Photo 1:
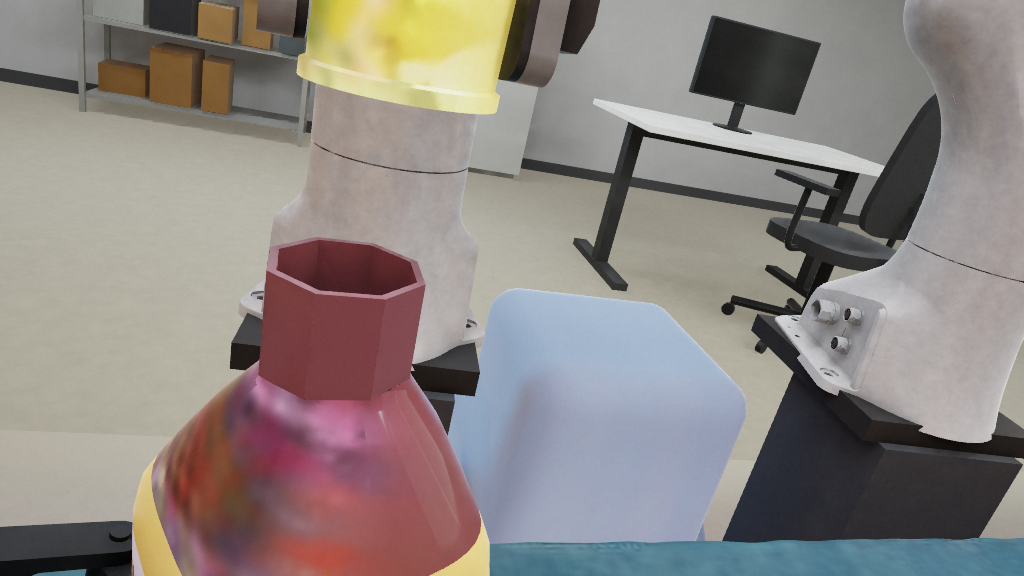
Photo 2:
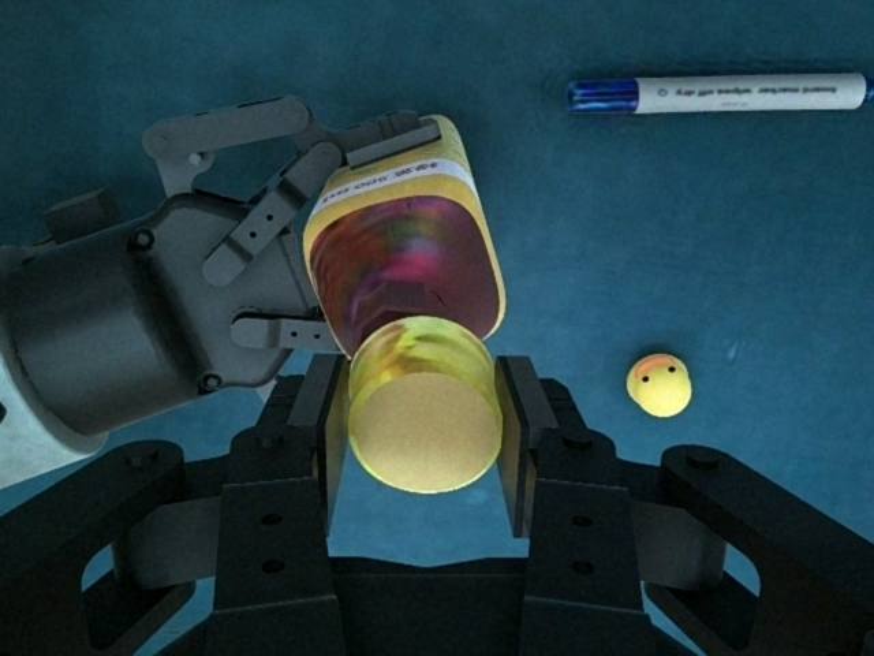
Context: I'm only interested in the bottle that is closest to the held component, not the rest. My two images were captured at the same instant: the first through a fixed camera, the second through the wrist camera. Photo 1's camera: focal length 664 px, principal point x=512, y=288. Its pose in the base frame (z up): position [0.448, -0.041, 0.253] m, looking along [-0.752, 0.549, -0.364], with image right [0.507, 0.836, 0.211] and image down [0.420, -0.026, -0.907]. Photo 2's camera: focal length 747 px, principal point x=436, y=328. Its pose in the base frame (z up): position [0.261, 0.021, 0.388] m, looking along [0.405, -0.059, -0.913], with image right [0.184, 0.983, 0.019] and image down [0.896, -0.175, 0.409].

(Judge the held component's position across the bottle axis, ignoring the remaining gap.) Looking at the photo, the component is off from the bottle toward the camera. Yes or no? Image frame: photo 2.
Yes
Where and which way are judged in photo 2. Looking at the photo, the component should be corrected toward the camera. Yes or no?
No
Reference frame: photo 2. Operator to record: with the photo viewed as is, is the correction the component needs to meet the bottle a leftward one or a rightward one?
Leftward
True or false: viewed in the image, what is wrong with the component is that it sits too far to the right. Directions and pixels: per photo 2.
True
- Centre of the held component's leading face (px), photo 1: x=399, y=94
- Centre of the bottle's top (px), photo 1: x=347, y=264
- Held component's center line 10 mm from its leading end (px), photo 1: x=409, y=32
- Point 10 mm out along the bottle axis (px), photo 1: x=354, y=210
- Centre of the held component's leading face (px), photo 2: x=422, y=381
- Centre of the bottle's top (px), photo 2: x=399, y=351
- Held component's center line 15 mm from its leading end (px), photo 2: x=423, y=414
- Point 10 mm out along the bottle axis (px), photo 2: x=398, y=368
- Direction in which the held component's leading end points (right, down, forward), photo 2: [-0.03, -0.40, 0.92]
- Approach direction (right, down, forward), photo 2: [-0.02, -0.41, 0.91]
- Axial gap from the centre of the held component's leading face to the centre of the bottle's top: 29 mm
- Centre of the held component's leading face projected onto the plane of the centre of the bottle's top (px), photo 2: x=422, y=329
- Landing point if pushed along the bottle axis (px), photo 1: x=375, y=253
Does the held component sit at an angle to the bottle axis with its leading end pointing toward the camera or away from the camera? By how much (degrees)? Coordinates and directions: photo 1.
1° toward
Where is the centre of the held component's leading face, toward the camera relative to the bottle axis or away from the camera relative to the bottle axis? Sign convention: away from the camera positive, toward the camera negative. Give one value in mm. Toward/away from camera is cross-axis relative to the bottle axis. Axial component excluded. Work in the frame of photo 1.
7
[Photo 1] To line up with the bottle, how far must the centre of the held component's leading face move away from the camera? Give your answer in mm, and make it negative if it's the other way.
-7
